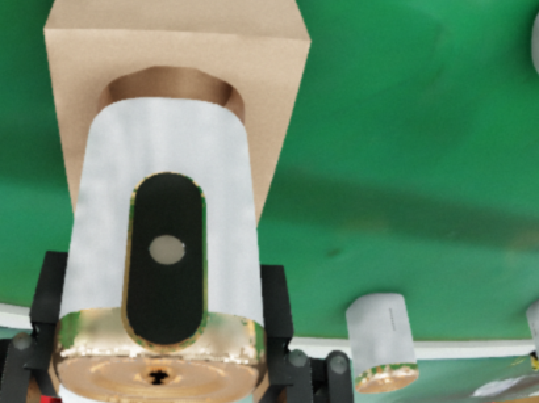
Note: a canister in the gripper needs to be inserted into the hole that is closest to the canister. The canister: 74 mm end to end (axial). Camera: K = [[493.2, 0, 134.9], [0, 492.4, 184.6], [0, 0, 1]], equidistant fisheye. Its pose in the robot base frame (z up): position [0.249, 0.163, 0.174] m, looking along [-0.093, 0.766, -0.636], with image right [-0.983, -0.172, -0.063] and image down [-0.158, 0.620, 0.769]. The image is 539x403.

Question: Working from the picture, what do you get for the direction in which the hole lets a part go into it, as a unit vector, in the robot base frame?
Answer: [0.00, 0.00, -1.00]
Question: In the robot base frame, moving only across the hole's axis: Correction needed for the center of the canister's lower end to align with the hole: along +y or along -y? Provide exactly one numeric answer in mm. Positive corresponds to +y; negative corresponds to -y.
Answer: +7.1
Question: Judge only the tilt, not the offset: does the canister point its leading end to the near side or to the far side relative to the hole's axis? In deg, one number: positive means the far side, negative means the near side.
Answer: -2
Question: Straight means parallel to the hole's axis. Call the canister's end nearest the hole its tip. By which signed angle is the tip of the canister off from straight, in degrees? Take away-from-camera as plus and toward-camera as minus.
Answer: -2°
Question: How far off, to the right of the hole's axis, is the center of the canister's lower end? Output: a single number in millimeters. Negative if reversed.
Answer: -0.9
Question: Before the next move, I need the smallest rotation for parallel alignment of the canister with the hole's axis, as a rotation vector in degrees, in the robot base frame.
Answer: [2, 0, 0]
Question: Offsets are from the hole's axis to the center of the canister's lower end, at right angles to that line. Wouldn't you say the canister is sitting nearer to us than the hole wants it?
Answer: Yes
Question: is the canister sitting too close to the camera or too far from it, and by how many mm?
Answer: too close to the camera, 7.4 mm
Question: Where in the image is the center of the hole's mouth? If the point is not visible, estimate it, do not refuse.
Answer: (170, 130)
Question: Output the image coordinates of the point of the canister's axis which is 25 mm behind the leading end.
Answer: (164, 217)
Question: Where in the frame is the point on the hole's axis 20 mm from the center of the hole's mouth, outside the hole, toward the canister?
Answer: (169, 172)
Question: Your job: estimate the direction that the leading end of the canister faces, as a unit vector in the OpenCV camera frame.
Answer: [0.06, -0.79, 0.61]
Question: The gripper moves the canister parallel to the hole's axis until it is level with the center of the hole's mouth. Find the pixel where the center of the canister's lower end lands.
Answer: (167, 114)
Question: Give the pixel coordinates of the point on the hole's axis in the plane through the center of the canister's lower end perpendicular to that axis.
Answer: (169, 168)
